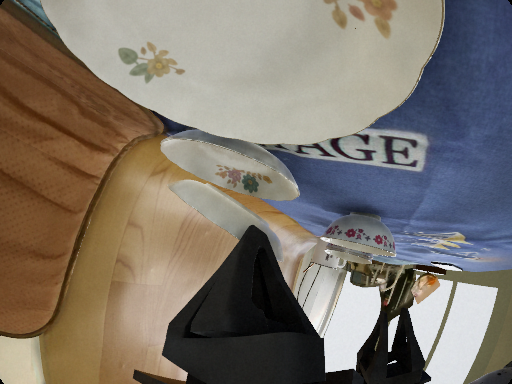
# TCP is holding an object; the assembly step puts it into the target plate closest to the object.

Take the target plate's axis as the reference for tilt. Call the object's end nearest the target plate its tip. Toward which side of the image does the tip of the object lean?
Right

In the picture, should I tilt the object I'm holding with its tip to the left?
Yes

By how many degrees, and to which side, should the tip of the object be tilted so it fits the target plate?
15° to the left

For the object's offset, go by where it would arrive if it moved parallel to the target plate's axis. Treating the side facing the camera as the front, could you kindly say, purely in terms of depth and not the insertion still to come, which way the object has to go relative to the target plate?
Toward the front

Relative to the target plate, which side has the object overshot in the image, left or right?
Right

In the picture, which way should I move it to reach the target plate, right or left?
left

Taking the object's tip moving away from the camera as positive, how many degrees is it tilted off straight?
-4°

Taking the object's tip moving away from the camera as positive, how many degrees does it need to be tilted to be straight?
4°

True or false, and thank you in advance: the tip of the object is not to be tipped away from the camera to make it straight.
False
